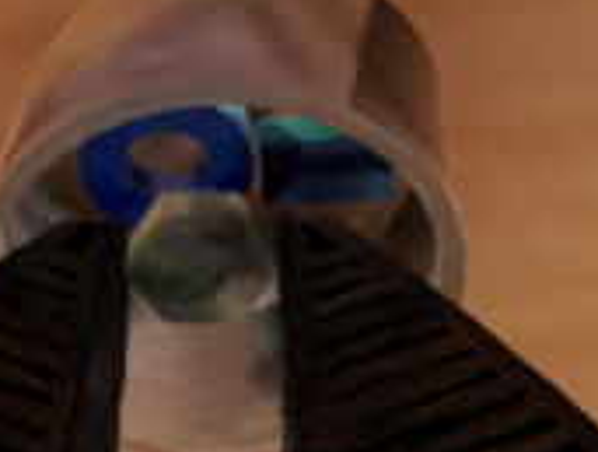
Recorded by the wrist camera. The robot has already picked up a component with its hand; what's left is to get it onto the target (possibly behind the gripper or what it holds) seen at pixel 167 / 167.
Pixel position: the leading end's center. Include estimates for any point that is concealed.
[201, 238]
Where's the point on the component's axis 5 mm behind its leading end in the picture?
[200, 279]
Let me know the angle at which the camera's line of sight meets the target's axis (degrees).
38
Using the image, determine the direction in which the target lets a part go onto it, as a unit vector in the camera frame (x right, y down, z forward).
[0.01, -0.65, 0.76]
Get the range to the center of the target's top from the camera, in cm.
18.4 cm
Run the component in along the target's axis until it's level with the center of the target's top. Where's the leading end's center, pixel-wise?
[202, 189]
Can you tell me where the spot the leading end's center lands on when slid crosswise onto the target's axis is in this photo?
[165, 216]
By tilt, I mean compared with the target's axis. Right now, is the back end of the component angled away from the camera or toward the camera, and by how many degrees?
Away from the camera, 5 degrees
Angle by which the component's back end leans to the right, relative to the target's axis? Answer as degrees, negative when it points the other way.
-1
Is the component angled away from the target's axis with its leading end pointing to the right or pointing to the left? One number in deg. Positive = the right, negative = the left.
+1
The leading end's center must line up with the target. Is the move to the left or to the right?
left
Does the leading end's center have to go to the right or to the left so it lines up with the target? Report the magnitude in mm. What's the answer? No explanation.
3.3 mm left
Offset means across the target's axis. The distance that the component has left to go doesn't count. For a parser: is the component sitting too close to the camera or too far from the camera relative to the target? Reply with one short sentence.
It is too far from the camera.
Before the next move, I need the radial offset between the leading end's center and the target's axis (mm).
4.1
